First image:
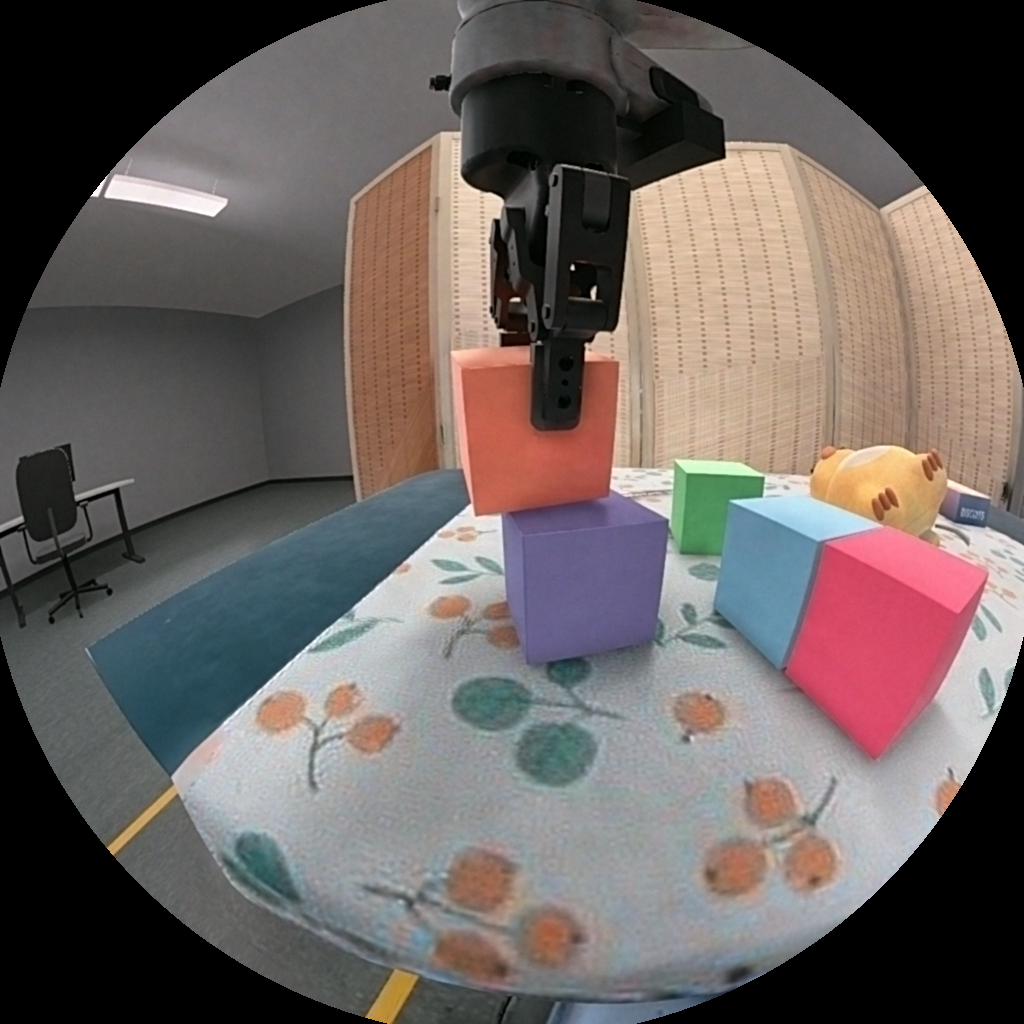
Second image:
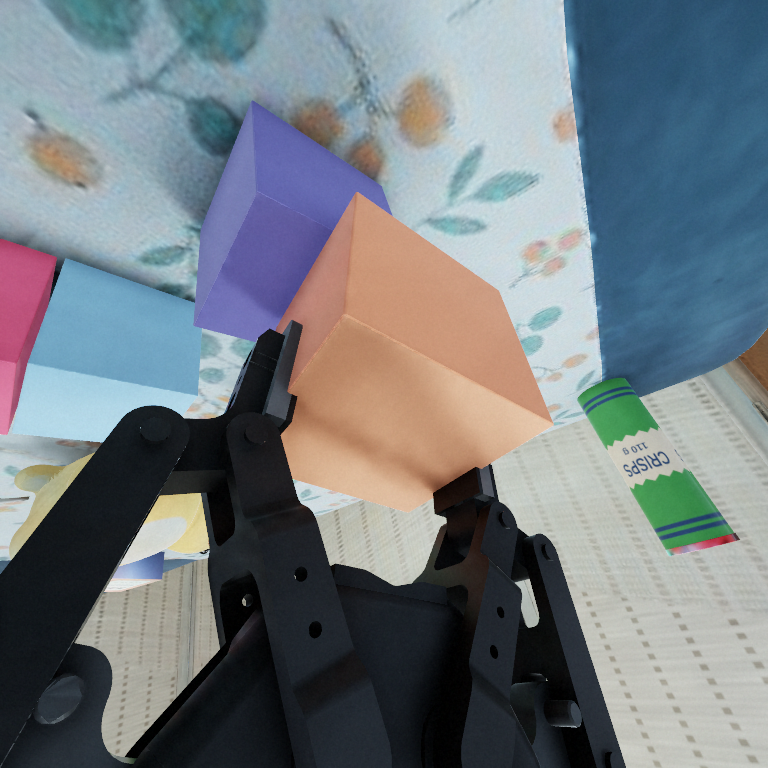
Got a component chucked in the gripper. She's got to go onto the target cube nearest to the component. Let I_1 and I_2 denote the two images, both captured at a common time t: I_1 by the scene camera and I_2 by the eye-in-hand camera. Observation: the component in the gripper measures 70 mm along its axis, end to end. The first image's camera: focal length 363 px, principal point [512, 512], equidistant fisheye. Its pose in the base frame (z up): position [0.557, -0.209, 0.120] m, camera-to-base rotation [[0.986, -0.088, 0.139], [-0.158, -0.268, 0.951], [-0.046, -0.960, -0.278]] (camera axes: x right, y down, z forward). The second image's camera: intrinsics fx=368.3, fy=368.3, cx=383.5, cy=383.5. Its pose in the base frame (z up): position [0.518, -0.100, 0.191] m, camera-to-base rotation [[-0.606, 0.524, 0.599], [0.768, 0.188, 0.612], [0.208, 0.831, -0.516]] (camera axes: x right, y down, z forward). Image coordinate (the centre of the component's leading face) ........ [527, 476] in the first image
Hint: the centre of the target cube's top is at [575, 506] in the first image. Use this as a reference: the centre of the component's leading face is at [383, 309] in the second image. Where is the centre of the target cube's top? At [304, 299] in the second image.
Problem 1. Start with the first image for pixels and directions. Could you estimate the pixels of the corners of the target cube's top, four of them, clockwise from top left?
[499, 496], [610, 487], [670, 519], [521, 535]
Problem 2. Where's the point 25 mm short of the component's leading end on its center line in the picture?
[526, 435]
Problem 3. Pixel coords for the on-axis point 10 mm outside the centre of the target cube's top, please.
[575, 487]
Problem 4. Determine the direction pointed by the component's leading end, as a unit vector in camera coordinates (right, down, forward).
[0.04, 0.85, 0.53]
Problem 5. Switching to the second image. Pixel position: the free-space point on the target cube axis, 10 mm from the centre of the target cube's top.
[306, 316]
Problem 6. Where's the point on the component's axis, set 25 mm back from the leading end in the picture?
[384, 347]
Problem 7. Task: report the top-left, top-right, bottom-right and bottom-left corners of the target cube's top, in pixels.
[257, 190], [415, 272], [330, 362], [192, 326]
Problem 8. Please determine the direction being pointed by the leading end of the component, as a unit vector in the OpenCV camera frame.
[-0.01, -0.73, 0.69]
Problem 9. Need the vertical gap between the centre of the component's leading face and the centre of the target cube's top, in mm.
12.5
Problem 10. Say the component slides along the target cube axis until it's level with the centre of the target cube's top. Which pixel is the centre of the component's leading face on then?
[377, 289]
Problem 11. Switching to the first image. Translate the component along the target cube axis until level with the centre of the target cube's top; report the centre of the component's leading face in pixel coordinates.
[528, 497]
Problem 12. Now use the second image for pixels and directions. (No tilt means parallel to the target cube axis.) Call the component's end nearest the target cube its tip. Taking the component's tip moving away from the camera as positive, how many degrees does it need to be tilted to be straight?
-12°
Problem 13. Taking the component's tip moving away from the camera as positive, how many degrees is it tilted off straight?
12°
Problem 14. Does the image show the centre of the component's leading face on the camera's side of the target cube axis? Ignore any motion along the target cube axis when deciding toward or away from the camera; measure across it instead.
no
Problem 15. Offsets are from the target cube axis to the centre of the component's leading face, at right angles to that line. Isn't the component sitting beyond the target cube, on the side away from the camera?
Yes
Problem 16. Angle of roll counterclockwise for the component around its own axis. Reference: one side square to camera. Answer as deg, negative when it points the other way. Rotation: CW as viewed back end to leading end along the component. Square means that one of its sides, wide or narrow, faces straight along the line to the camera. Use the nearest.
-35
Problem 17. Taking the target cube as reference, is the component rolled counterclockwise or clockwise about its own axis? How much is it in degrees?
3° counterclockwise
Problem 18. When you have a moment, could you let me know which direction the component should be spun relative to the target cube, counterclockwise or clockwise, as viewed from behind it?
Clockwise
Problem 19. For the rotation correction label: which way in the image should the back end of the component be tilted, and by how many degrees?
Right, 10°
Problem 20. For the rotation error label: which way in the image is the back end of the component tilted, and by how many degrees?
Left, 10°
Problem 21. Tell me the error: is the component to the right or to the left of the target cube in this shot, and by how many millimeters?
To the right, 33.1 millimeters
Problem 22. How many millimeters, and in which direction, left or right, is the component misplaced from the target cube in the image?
33.1 mm, right
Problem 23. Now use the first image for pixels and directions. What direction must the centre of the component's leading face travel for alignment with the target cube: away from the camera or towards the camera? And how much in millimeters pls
20.6 mm towards
